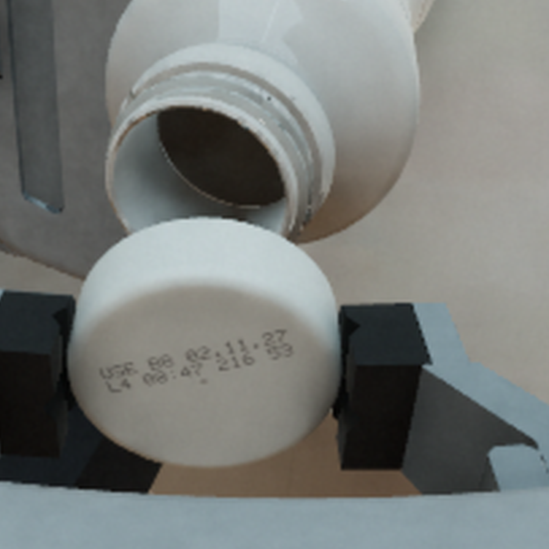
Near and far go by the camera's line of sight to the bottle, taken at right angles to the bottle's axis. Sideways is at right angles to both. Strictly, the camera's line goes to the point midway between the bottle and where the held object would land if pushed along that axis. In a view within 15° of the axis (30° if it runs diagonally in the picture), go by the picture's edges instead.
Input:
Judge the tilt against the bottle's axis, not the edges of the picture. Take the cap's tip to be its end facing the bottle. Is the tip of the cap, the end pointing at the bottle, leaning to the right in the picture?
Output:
No
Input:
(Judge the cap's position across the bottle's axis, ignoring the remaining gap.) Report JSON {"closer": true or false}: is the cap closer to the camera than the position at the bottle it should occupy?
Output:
{"closer": false}
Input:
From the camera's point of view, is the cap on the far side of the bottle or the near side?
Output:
The far side
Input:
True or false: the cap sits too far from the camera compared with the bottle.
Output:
True
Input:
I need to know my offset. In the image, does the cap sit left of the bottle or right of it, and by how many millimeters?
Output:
Right of it, 12 mm
